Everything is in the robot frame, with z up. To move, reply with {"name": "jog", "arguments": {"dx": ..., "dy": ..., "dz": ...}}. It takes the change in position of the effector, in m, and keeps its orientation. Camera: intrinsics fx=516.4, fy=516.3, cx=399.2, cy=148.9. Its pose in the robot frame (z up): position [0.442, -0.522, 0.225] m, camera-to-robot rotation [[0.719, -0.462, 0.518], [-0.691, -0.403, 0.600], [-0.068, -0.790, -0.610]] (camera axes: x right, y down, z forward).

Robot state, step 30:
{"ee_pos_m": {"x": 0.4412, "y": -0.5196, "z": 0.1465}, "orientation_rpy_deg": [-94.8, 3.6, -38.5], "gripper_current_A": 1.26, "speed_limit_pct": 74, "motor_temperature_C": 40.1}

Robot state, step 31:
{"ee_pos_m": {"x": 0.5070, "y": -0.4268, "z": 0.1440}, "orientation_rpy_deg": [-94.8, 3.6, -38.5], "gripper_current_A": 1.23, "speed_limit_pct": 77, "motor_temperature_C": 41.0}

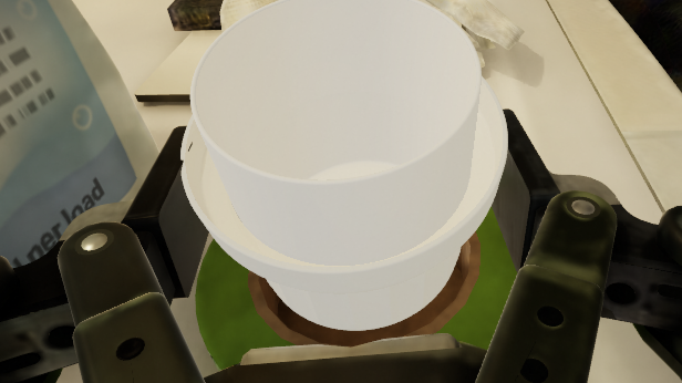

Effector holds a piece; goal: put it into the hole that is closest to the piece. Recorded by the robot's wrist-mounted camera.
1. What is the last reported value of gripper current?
1.23 A
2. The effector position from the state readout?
{"x": 0.5070, "y": -0.4268, "z": 0.1440}
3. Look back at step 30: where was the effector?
{"x": 0.4412, "y": -0.5196, "z": 0.1465}
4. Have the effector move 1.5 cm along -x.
{"name": "jog", "arguments": {"dx": -0.0150, "dy": 0.0000, "dz": 0.0000}}
